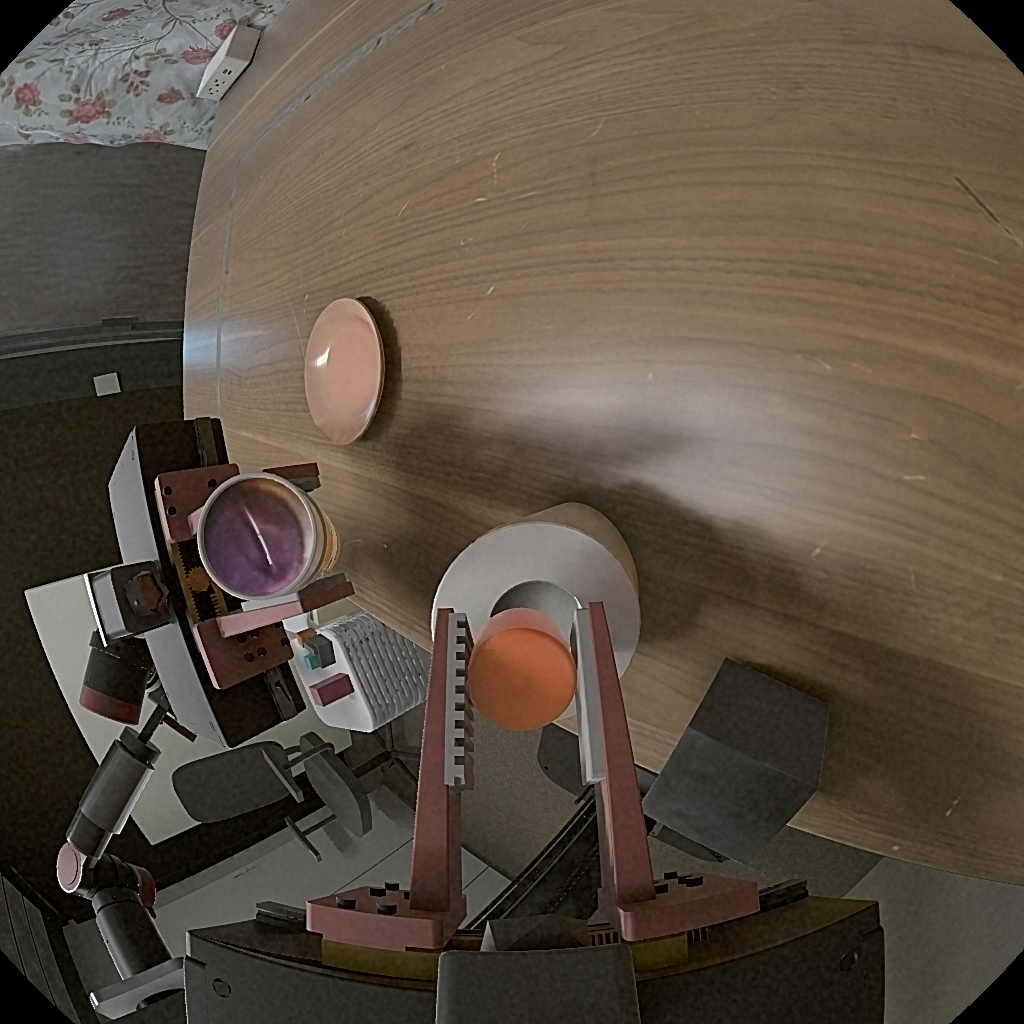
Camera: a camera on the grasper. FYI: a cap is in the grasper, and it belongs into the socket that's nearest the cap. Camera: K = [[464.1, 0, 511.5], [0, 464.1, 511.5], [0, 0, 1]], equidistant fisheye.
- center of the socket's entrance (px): (537, 628)
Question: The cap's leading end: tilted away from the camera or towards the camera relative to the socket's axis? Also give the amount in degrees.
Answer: 1° away
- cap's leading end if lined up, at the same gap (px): (540, 643)
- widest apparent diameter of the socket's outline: 98 px
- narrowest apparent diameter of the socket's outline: 93 px
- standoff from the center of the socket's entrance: 17 mm
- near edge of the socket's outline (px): (530, 580)
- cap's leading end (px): (521, 653)
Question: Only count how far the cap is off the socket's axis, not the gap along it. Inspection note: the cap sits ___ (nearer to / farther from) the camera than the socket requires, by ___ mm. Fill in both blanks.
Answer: Farther from, 2 mm
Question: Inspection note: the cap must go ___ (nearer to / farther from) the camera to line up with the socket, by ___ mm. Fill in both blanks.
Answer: Nearer to, 2 mm
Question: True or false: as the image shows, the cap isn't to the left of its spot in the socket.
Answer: False
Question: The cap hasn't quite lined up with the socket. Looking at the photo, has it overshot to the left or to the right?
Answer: It has overshot to the left.
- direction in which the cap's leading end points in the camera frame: [0.01, 0.01, 1.00]
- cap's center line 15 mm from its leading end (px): (521, 670)
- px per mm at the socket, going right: 3.1
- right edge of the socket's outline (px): (585, 620)
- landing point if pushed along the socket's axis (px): (519, 637)
